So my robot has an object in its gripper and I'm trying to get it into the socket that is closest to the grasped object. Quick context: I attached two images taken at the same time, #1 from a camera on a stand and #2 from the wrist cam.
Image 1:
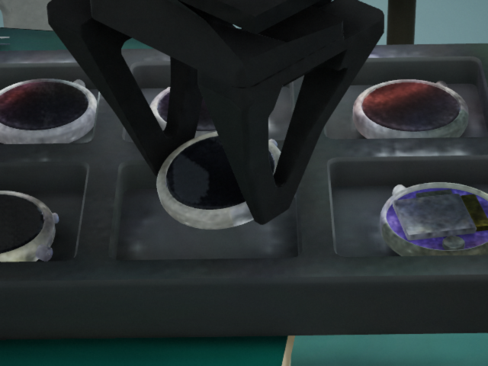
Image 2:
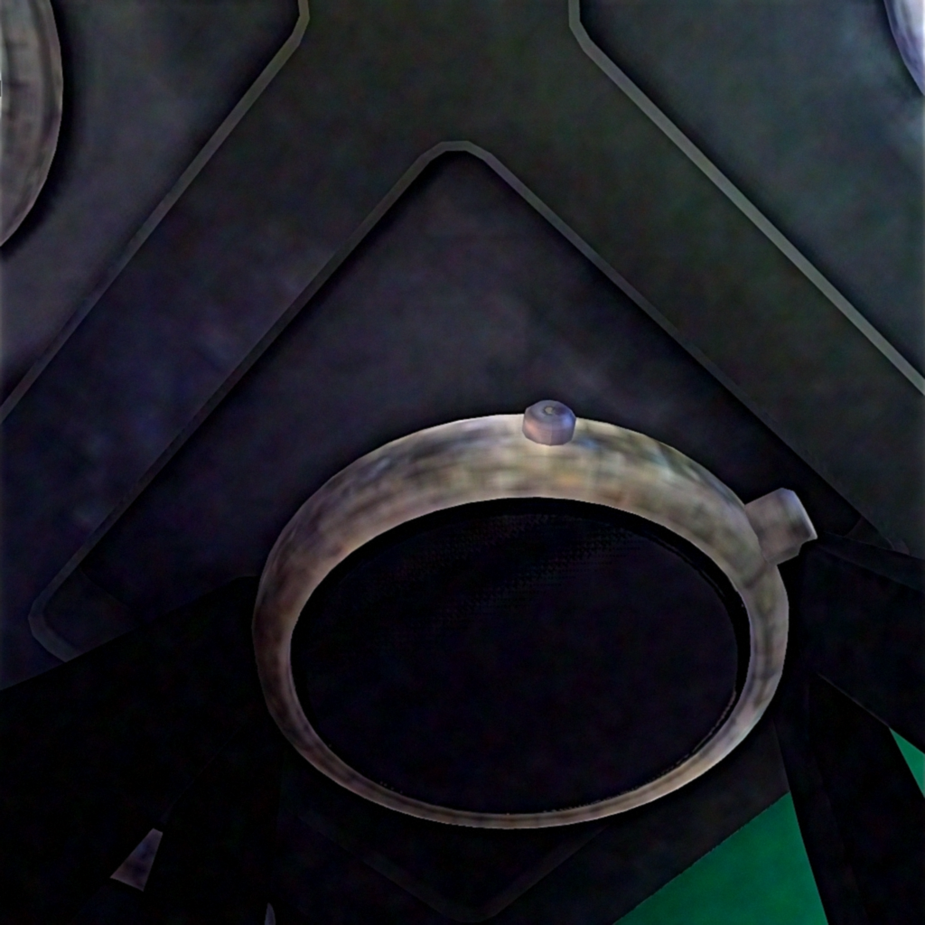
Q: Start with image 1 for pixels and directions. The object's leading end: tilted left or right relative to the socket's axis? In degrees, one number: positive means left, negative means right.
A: -9
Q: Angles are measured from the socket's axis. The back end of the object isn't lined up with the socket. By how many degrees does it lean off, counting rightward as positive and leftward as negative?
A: -9°
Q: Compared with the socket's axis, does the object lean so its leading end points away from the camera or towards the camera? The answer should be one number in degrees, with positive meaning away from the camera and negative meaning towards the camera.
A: 9
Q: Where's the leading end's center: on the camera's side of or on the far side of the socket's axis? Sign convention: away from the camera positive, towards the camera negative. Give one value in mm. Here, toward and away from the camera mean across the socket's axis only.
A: -1.0
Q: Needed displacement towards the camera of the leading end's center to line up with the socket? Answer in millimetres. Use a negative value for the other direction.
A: -1.0
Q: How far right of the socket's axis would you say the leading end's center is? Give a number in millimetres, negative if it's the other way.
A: 6.2
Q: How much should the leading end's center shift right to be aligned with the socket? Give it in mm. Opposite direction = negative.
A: -6.2
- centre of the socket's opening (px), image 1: [206, 206]
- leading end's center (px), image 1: [223, 187]
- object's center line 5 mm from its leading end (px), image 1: [221, 177]
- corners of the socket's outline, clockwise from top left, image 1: [120, 161], [296, 158], [301, 256], [108, 259]
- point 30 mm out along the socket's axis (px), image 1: [204, 134]
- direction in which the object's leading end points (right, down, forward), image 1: [0.16, 0.73, 0.67]
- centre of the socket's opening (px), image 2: [463, 598]
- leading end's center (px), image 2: [516, 610]
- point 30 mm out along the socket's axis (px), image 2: [460, 815]
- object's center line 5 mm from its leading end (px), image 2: [518, 651]
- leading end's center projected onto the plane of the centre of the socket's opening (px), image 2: [512, 562]
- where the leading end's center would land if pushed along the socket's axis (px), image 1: [224, 207]
